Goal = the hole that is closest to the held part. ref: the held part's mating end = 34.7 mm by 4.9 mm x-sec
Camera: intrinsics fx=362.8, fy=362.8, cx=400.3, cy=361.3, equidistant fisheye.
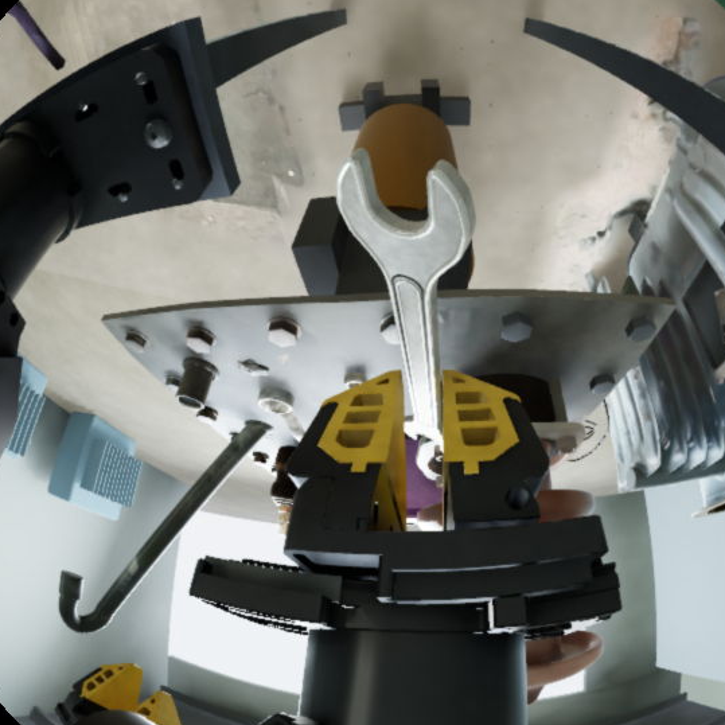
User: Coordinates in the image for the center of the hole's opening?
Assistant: (422, 511)

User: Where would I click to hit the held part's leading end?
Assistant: (430, 442)

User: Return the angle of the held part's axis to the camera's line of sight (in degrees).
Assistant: 17 degrees

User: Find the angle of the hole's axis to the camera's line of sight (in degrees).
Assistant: 10 degrees

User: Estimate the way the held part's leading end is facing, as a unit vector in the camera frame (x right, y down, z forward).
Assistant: [0.11, 0.49, 0.86]

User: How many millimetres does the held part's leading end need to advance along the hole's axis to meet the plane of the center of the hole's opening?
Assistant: Can't tell exactly from nearly end-on: roughly 121 to 157 mm. A side view would settle it.

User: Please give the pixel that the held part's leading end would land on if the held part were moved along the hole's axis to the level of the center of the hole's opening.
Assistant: (430, 492)

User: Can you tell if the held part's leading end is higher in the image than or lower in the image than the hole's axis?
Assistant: higher

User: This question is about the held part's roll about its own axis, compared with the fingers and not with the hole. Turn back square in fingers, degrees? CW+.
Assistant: -27°

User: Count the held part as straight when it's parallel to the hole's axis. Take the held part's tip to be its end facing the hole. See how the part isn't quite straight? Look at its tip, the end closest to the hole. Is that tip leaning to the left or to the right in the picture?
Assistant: Right

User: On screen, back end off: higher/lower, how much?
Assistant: Lower, 3°

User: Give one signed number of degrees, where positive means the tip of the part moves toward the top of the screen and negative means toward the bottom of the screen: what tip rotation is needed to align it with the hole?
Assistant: -3

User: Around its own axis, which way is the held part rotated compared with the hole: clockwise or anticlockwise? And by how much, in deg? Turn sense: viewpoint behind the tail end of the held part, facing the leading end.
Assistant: clockwise, 27 degrees

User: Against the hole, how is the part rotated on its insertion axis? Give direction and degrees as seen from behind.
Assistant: Clockwise 27°
